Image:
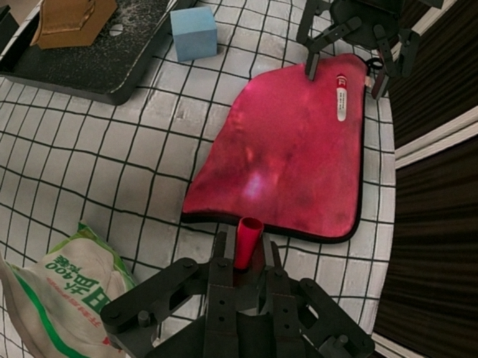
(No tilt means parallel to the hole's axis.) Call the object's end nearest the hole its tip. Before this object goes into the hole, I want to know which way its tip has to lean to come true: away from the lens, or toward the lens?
Toward the lens

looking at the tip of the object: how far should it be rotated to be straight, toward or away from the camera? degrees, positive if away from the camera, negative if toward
-7°

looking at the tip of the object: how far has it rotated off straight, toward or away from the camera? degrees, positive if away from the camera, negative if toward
+7°
